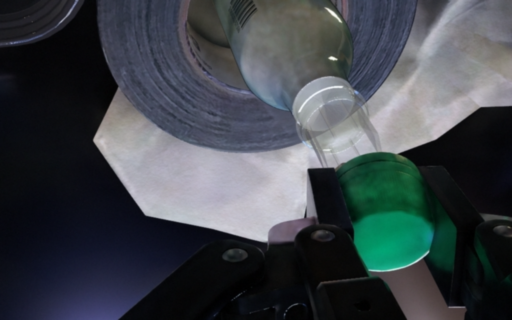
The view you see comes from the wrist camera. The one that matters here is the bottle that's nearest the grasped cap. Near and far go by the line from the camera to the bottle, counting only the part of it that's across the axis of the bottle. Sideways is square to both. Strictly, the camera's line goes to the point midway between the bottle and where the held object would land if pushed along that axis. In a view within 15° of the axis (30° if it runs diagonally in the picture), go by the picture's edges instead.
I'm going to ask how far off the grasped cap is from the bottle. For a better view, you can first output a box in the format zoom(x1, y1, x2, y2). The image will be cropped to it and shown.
zoom(190, 30, 480, 320)
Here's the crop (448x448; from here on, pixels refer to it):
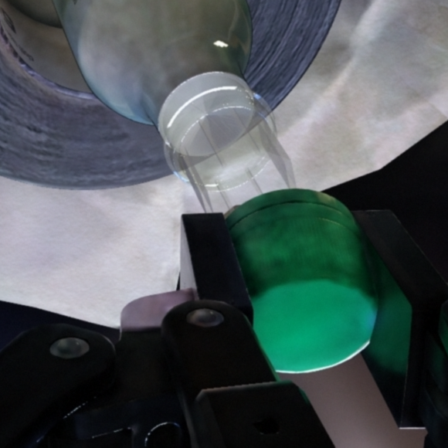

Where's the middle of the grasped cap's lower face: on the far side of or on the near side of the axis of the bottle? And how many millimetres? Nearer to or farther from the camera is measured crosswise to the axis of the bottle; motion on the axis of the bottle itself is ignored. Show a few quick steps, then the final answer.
Leading end at [285, 240], bottle at [249, 191]
Gap along the axis ≈ 24.6 mm
Pushed straight on, it lands at [240, 162]
Its miss has a component of 30.1 px to the near side
Scale that way ≈ 3.63 px/mm
Offset = 30.1 / 3.63 = 8.3 mm
So: 8.3 mm to the near side

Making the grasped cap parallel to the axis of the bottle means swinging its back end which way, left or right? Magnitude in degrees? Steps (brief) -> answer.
Leading end at [285, 240]
20 mm back along its center line: [303, 325]
If it were straight, that would be at [329, 318]
The difference has a component of 26.2 px left
At about 6.14 px/mm, that's 26.2 / 6.14 = 4.3 mm
Its back end leans asin(4.3 / 20) = 12° that way, so its leading end points right
So: 12° right
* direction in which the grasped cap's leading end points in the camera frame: [-0.01, -0.67, 0.74]
